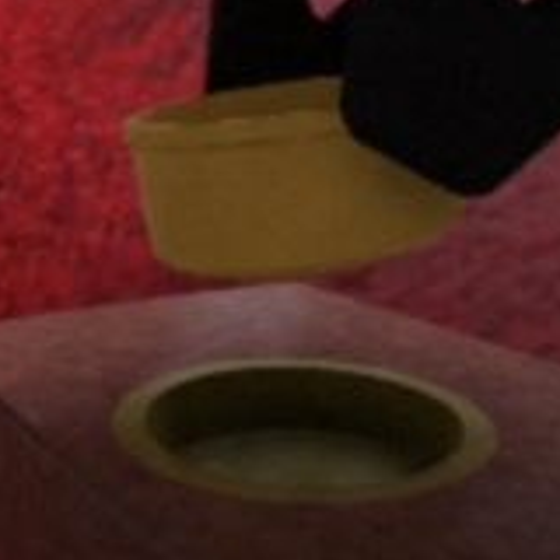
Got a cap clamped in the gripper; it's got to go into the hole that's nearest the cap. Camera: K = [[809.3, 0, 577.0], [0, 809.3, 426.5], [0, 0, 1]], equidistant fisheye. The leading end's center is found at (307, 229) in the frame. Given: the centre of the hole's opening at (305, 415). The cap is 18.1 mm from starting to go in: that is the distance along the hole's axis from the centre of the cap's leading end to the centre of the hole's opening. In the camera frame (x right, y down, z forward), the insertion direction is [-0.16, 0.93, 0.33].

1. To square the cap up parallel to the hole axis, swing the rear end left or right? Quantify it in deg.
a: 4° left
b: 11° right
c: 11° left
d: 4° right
b
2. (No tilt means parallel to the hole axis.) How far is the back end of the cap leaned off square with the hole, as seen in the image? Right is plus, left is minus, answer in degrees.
-11°
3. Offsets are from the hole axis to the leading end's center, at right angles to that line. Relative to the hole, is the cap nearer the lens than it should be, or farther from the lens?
Farther
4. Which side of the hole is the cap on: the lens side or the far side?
the far side
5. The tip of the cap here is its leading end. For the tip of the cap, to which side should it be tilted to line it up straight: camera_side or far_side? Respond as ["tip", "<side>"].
["tip", "camera_side"]
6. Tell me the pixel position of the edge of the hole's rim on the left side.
(146, 407)
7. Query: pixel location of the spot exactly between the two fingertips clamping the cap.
(320, 146)
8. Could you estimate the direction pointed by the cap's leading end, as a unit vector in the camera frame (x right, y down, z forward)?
[-0.01, 0.86, 0.50]
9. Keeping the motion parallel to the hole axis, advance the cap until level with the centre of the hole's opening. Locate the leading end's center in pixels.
(294, 409)
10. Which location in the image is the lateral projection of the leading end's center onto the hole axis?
(318, 232)
